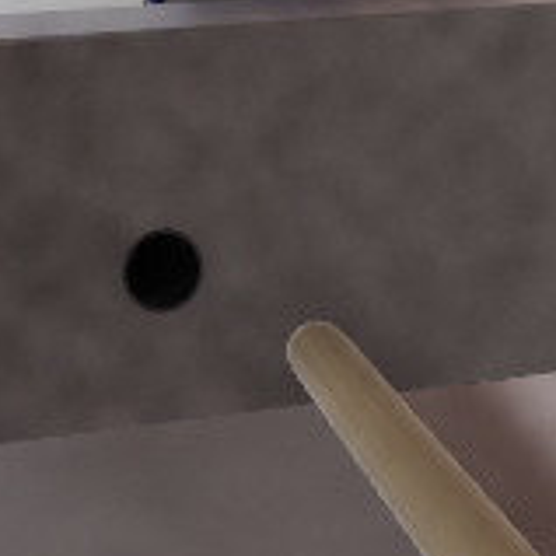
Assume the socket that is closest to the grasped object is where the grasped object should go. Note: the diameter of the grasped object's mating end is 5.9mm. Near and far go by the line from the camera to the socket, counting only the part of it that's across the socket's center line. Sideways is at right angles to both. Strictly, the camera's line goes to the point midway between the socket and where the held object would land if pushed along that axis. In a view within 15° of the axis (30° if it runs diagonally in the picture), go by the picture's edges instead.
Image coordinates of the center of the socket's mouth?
[163, 271]

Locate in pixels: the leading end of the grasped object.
[313, 346]

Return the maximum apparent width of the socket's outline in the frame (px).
77

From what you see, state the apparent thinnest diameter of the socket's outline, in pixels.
71

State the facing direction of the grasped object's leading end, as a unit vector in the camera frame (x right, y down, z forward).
[-0.19, -0.26, 0.95]

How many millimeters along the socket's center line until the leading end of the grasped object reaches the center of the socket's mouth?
17 mm

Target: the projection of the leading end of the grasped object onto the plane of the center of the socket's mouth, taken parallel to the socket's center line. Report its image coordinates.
[246, 314]

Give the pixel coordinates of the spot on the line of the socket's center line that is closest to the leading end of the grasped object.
[224, 299]

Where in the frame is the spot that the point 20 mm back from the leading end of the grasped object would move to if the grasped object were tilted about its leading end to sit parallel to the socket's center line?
[408, 390]

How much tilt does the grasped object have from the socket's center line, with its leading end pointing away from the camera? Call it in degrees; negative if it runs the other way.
5

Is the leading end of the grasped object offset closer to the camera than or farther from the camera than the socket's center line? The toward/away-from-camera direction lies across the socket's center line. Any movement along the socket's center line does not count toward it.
farther

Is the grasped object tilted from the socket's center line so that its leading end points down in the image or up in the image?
up
